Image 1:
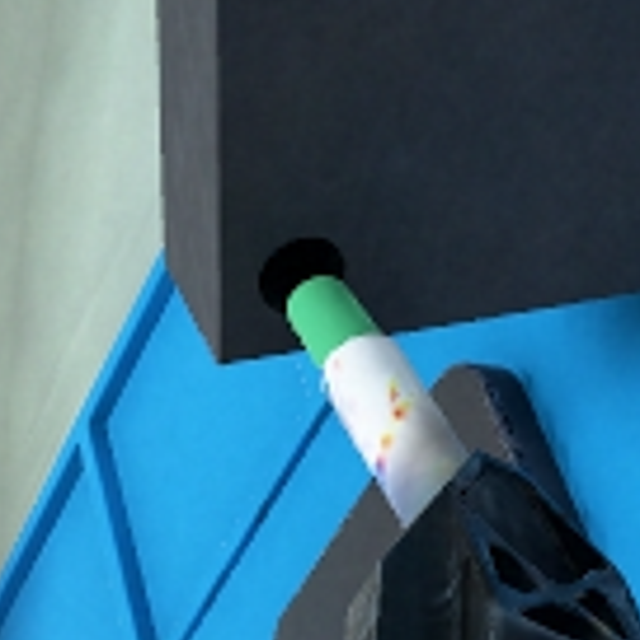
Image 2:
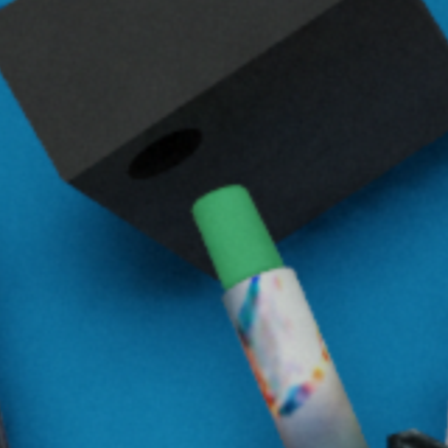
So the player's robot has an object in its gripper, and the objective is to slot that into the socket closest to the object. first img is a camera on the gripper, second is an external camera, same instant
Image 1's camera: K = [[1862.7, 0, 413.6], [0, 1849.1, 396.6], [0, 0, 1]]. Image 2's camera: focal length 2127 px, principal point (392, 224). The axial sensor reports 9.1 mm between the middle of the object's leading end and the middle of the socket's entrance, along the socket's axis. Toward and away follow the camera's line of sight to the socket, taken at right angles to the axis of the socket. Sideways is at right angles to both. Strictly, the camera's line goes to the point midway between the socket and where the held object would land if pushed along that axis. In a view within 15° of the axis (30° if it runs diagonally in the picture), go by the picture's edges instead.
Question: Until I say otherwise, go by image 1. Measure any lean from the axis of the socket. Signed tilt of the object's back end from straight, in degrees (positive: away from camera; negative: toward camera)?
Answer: +9.6°
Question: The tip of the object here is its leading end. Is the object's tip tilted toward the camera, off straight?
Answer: Yes.
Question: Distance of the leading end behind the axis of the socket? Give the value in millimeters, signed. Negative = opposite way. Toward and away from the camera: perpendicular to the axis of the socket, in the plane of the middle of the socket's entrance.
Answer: -3.6
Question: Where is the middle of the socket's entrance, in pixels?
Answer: (302, 276)
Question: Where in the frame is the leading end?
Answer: (314, 297)
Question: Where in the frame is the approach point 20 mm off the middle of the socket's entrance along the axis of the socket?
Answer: (361, 372)
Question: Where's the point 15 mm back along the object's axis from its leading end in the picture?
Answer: (369, 386)
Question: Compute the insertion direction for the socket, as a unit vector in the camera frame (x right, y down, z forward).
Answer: [-0.37, -0.57, 0.74]
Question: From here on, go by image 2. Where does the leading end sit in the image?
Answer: (217, 195)
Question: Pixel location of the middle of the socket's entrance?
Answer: (165, 154)
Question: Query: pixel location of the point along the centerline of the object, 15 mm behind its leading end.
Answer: (263, 306)
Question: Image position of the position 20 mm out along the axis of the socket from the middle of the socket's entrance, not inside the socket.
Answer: (243, 285)
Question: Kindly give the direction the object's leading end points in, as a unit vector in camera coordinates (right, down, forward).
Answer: [-0.39, -0.90, 0.21]
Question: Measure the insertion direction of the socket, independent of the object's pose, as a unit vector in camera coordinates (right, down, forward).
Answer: [-0.51, -0.81, 0.30]
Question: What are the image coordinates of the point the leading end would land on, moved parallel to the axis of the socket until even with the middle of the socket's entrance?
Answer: (182, 136)
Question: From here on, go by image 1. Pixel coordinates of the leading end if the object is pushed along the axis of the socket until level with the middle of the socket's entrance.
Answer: (288, 255)
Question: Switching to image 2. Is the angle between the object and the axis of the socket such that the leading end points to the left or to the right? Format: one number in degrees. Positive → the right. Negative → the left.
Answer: 8.0
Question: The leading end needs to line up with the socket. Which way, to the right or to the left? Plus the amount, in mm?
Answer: 2.9 mm left
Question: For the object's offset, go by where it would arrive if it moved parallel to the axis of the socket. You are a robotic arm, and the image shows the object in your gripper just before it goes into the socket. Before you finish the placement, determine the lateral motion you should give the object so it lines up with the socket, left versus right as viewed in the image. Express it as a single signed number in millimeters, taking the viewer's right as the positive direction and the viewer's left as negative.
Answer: -2.9 mm
